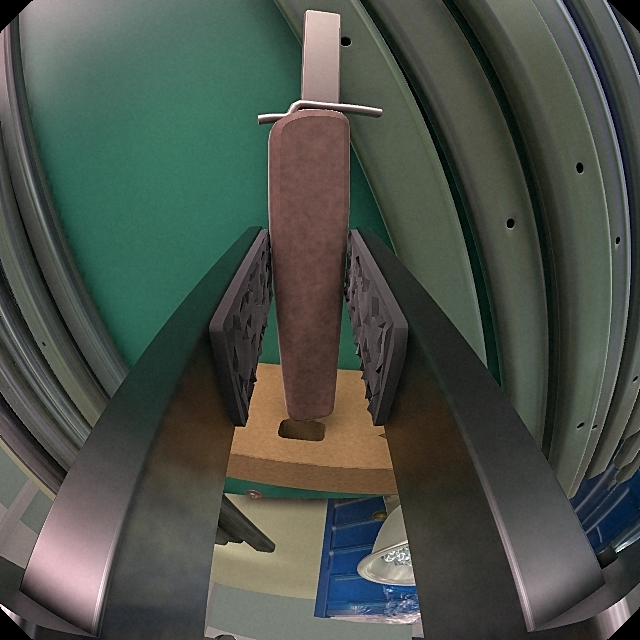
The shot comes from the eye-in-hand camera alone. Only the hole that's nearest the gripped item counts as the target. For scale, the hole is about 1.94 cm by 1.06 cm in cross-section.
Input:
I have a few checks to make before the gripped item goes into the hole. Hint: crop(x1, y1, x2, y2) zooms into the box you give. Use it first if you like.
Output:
crop(210, 240, 450, 480)
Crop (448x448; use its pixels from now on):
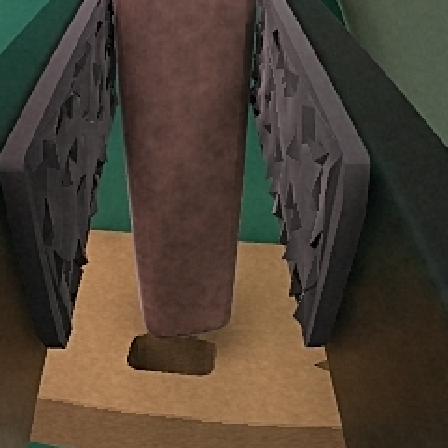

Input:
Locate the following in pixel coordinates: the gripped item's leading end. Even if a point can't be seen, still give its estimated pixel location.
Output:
(186, 324)

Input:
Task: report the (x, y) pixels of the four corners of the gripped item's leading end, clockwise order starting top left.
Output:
(146, 315), (216, 305), (227, 333), (154, 345)

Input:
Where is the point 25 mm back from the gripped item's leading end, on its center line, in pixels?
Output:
(186, 229)

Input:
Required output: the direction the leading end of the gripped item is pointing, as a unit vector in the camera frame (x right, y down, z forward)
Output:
[-0.02, 0.89, 0.46]

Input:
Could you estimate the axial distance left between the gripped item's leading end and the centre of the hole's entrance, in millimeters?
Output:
9.6

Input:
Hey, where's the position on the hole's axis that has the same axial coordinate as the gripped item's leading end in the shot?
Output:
(170, 326)

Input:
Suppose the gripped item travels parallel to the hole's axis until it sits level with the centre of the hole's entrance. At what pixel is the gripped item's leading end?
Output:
(187, 353)

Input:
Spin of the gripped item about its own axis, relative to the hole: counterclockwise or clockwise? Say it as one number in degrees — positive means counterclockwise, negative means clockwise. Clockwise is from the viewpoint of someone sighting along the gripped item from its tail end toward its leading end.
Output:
20

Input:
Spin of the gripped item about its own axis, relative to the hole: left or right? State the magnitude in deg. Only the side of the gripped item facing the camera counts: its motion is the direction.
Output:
20° right

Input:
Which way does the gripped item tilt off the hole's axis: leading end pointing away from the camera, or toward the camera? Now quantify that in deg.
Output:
2° toward

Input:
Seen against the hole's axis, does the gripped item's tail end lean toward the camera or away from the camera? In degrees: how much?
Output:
2° away

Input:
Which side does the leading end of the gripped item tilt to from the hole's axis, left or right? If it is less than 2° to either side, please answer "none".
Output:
none

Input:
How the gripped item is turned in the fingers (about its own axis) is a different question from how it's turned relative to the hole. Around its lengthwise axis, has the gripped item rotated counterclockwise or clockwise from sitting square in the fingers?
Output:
Counterclockwise

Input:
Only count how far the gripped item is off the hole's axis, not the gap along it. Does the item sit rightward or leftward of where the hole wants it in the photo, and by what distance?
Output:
Rightward, 3.4 mm

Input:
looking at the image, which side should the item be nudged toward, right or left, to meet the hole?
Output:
left
